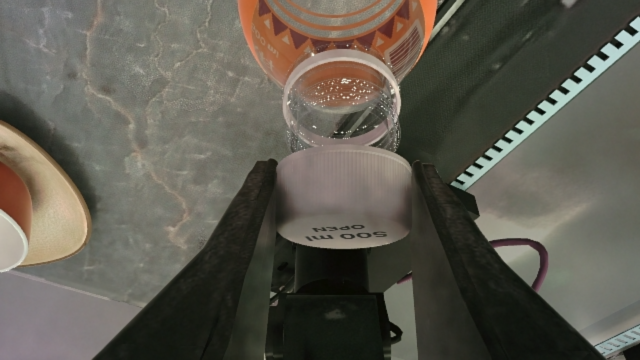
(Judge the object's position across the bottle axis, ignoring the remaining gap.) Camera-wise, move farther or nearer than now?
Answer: Nearer

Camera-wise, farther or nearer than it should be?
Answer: Farther

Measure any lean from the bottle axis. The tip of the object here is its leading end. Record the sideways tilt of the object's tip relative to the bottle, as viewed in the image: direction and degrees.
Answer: Right, 2°

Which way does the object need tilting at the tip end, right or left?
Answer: Left

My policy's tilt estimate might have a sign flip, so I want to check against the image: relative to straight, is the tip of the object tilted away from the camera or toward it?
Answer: The tip is tilted toward the camera.
